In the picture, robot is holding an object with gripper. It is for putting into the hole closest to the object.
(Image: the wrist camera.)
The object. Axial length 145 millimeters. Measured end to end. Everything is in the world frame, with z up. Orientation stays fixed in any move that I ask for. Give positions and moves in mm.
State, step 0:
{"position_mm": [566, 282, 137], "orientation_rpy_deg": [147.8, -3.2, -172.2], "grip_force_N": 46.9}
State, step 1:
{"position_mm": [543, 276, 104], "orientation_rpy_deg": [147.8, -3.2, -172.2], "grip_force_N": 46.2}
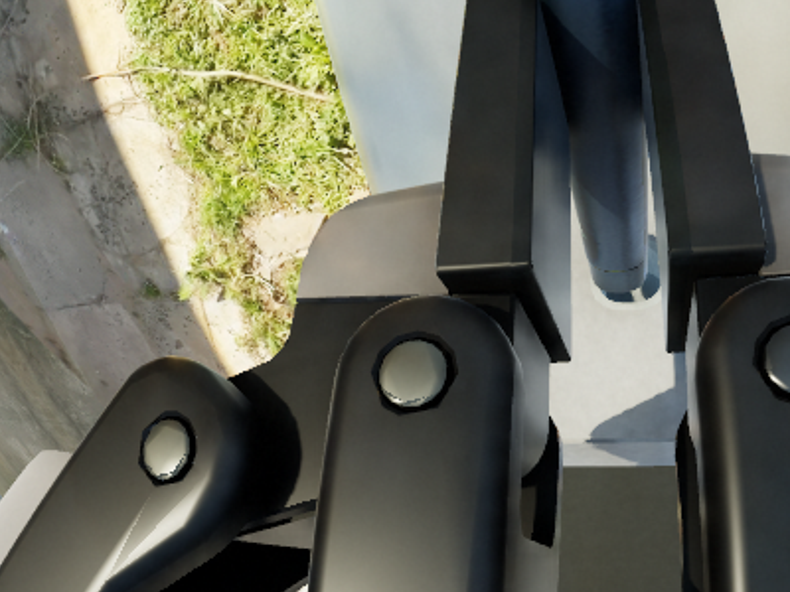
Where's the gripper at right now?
[543, 276, 104]
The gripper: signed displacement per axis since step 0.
[-23, -6, -33]
